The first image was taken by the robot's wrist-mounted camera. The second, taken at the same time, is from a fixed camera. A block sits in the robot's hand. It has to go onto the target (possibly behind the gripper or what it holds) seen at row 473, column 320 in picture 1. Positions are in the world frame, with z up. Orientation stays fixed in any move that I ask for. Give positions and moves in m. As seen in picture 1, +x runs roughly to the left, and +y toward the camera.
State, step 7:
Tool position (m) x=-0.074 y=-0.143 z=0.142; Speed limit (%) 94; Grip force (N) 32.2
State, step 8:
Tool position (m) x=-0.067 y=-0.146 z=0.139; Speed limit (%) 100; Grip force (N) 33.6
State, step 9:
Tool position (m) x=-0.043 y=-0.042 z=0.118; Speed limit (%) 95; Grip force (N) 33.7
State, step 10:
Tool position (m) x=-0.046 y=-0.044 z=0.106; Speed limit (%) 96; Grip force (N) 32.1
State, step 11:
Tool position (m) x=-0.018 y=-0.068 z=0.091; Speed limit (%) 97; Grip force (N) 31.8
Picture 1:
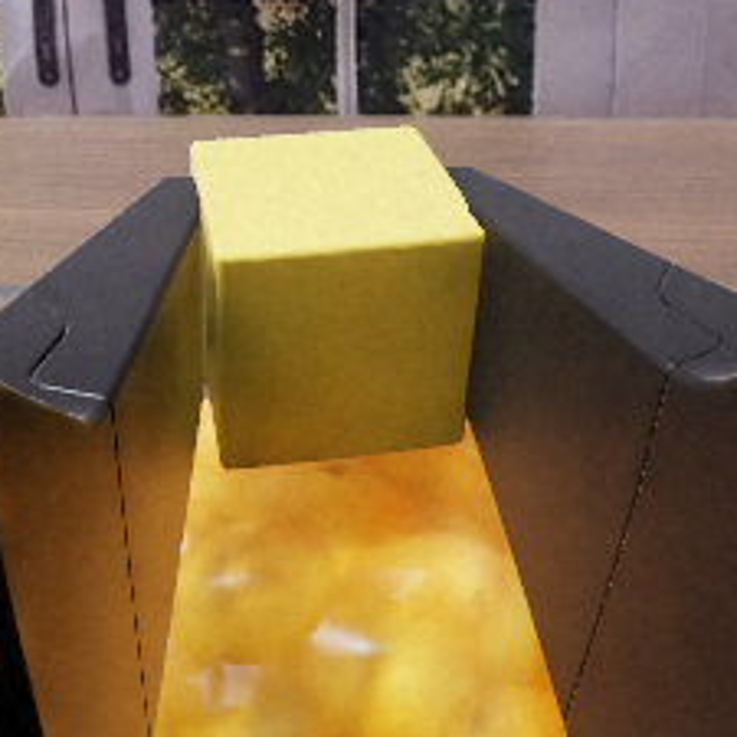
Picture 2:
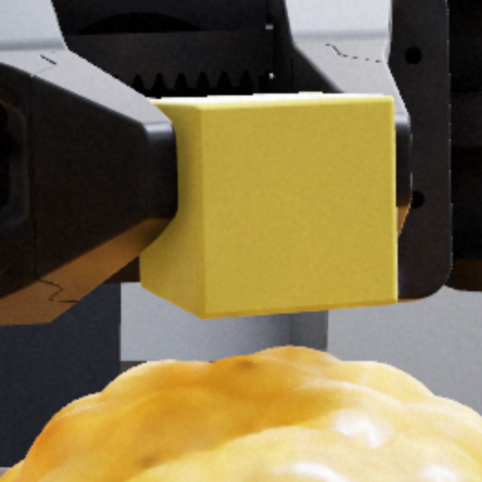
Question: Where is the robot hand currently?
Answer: x=-0.018 y=-0.068 z=0.091
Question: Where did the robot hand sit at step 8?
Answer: x=-0.067 y=-0.146 z=0.139
